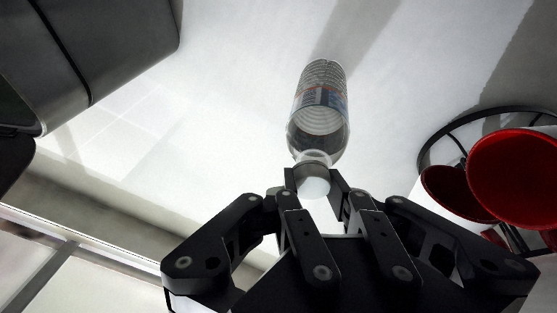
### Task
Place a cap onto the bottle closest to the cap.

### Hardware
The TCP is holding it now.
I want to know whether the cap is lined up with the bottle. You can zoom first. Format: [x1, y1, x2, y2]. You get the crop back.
[270, 80, 400, 210]
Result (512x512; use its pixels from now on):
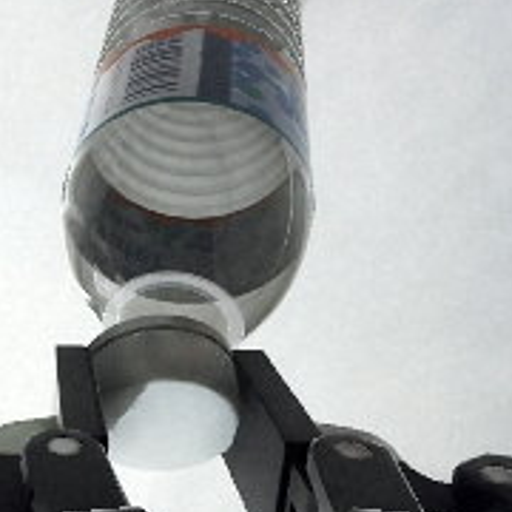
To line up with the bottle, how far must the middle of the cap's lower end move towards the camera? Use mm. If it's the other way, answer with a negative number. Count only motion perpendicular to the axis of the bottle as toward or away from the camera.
-15
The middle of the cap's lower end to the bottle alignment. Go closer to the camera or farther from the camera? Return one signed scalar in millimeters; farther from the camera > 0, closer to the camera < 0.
+15
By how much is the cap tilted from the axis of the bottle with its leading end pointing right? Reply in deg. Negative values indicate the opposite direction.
-9.9
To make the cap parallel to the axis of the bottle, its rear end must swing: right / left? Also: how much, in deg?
9.9 degrees left
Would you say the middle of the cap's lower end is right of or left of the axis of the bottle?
left
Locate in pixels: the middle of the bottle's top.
[172, 329]
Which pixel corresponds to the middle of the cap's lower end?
[156, 369]
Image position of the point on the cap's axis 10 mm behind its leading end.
[160, 408]
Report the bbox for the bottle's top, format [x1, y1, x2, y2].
[102, 276, 243, 376]
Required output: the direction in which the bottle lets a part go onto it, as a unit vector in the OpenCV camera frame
[0.19, -0.67, 0.72]
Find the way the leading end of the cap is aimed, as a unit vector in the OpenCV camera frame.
[0.02, -0.68, 0.73]
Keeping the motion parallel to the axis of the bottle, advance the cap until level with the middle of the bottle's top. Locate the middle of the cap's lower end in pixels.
[167, 279]
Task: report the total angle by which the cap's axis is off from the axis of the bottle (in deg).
9.9
